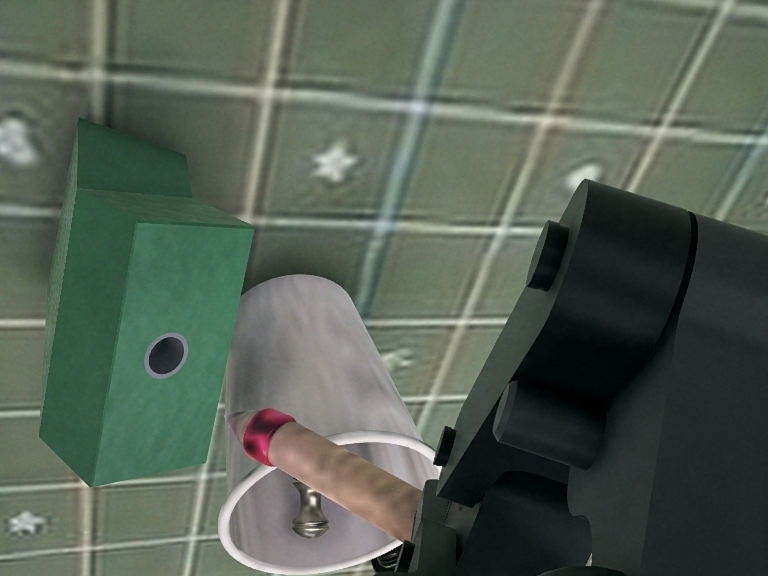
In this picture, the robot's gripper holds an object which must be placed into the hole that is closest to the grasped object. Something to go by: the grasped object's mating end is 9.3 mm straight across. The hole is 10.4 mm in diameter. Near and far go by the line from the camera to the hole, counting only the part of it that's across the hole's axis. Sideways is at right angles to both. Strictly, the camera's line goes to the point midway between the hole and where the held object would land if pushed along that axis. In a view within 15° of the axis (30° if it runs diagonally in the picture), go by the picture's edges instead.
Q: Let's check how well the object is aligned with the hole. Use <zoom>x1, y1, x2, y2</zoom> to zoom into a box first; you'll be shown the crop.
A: <zoom>40, 270, 340, 570</zoom>
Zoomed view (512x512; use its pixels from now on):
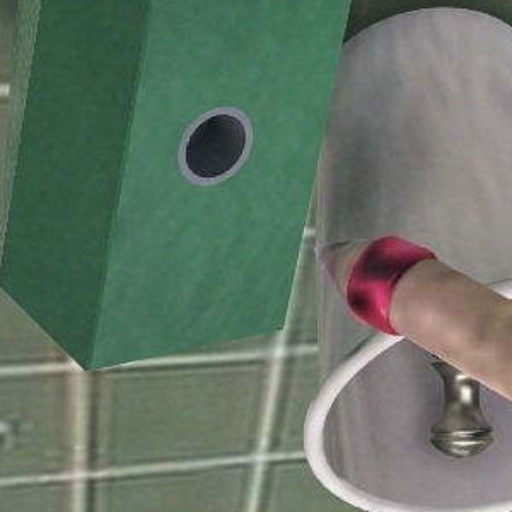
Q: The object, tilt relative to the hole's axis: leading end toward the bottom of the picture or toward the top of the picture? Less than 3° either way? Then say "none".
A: down
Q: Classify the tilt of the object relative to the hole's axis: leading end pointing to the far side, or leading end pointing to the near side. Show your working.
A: If it were straight, the object would be seen about 46° from end-on
It's seen about 51° from end-on
Its rear end leans 51 - 46 = 5° to the far side, so its leading end points to the near side
Answer: near side
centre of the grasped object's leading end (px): (316, 247)
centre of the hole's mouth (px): (216, 146)
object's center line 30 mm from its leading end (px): (477, 336)
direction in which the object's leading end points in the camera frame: [-0.79, -0.29, 0.55]
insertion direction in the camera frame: [-0.71, -0.32, 0.63]
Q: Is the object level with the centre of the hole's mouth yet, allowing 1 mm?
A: no
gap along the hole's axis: 29.3 mm
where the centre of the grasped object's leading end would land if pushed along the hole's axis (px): (203, 165)
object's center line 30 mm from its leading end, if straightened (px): (457, 349)
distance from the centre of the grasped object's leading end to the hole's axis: 3.4 mm
